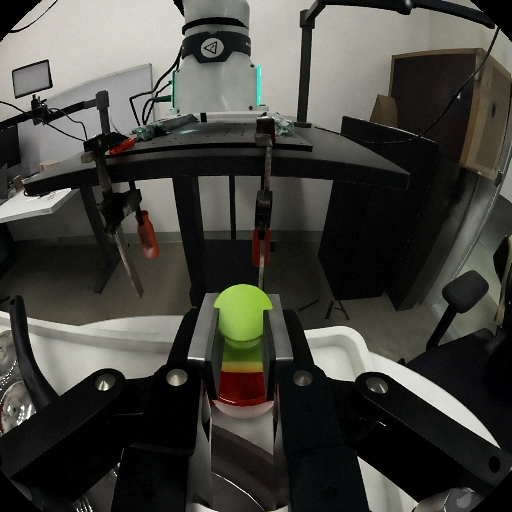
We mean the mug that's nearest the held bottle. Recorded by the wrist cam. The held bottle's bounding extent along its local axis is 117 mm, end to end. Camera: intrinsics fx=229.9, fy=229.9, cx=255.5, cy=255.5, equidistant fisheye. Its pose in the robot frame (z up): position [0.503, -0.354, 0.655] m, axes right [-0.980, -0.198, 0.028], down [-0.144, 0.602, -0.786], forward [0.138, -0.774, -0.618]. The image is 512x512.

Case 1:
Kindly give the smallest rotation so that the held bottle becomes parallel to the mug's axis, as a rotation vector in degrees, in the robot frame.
[19, 5, 0]
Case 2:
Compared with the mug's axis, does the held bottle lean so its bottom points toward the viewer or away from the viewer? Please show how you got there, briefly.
Bottom at [244, 355]
50 mm back along its center line: [243, 345]
If it were straight, that would be at [243, 321]
The difference has a component of 21.9 px toward the viewer
At about 1.31 px/mm, that's 21.9 / 1.31 = 16.7 mm
Its top leans asin(16.7 / 50) = 20° that way, so its bottom points away from the viewer
=> away
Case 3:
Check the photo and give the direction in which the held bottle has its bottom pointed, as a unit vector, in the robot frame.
[0.08, -0.32, -0.94]
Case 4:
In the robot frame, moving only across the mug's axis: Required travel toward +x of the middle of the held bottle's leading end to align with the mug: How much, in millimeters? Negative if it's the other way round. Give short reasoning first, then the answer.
Move to the right ≈ -0.6 mm, along [-0.97, -0.25, 0.00]
Move away from the viewer ≈ 4.3 mm, along [0.25, -0.97, 0.00]
x: -0.6 × -0.97 + 4.3 × 0.25 = 1.7 mm
=> 1.7
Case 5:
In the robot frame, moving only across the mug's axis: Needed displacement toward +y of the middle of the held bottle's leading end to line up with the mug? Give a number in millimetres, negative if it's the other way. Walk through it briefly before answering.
Move to the right ≈ -0.6 mm, along [-0.97, -0.25, 0.00]
Move away from the viewer ≈ 4.3 mm, along [0.25, -0.97, 0.00]
y: -0.6 × -0.25 + 4.3 × -0.97 = -4.0 mm
=> -4.0
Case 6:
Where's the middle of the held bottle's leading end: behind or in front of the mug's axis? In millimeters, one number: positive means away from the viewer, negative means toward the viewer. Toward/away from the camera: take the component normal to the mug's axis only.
-4.3
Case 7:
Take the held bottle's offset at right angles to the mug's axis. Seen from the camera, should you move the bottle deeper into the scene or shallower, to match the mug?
Deeper
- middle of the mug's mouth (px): [243, 354]
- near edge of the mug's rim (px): [245, 400]
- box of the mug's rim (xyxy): [195, 316, 290, 400]
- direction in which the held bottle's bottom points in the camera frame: [-0.04, 0.53, 0.84]
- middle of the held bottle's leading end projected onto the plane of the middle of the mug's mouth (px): [244, 358]
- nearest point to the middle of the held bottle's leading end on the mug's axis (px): [243, 351]
